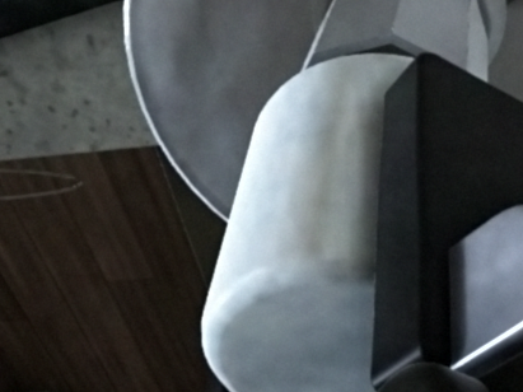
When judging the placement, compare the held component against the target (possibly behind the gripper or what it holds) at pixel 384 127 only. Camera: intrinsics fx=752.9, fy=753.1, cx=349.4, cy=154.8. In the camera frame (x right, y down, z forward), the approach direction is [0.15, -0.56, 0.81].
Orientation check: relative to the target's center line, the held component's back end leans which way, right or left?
Right
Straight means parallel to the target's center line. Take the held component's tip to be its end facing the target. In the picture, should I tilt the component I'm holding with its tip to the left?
No
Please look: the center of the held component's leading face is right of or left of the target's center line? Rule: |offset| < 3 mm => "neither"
neither
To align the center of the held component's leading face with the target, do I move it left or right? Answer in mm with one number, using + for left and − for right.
0.2
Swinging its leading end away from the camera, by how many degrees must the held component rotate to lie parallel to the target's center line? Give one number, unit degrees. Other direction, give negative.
7
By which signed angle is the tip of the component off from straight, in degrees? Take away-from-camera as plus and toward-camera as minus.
-7°
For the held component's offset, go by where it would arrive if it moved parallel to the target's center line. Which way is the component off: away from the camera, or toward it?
away
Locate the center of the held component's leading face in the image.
[380, 152]
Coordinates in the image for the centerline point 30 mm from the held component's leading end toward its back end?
[360, 339]
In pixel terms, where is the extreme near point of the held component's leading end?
[403, 49]
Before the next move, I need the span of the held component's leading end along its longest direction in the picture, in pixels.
251 px
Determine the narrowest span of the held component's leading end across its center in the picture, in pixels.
187 px
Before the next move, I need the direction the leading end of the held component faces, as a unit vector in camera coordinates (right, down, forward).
[0.10, -0.67, 0.74]
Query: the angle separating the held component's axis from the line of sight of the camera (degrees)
42°
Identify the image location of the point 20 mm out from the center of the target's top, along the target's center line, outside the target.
[365, 216]
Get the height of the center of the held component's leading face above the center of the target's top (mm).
5.1 mm
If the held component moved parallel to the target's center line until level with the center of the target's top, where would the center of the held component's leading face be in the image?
[384, 132]
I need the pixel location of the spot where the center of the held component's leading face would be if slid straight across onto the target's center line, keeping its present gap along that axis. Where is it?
[379, 147]
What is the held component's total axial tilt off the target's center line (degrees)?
8°
